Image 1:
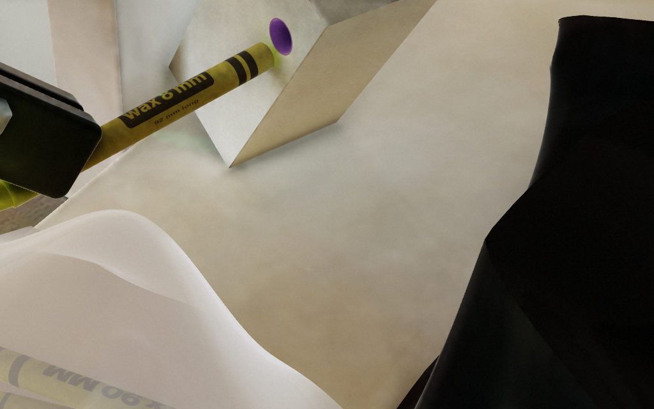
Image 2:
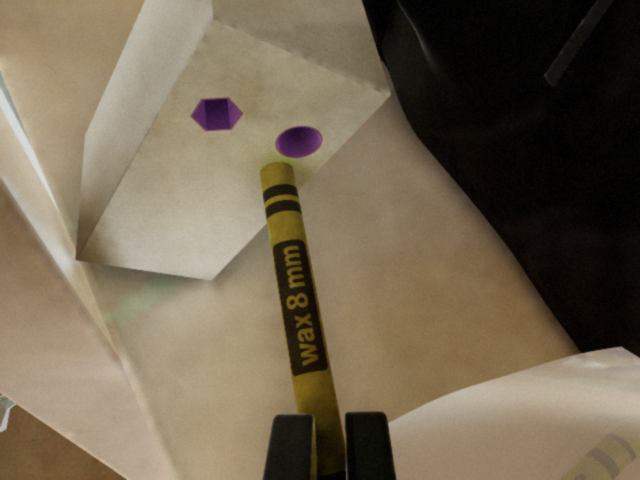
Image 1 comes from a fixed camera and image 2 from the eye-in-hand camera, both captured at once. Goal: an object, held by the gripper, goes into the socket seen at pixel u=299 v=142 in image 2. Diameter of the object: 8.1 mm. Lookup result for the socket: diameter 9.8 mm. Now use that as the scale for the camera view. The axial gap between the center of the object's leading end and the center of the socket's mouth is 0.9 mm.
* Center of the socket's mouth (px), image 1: (280, 36)
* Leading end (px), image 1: (266, 54)
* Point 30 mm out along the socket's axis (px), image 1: (188, 70)
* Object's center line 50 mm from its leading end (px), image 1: (116, 135)
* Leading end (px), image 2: (276, 170)
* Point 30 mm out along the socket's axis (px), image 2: (320, 259)
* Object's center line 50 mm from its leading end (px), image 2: (313, 386)
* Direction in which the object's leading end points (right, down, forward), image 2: [-0.18, -0.91, 0.38]
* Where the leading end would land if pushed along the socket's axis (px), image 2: (275, 167)
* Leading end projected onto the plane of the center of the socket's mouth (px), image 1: (268, 53)

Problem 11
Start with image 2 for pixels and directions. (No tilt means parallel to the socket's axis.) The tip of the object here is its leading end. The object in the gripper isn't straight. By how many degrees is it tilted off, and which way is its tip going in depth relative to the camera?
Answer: 7°, tip toward the camera

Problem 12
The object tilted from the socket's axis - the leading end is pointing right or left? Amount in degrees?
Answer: Left, 1 deg

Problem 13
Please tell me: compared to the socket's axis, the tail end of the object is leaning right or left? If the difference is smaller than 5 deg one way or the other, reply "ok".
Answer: ok

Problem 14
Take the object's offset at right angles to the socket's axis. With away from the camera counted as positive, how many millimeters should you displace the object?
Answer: -7.4 mm
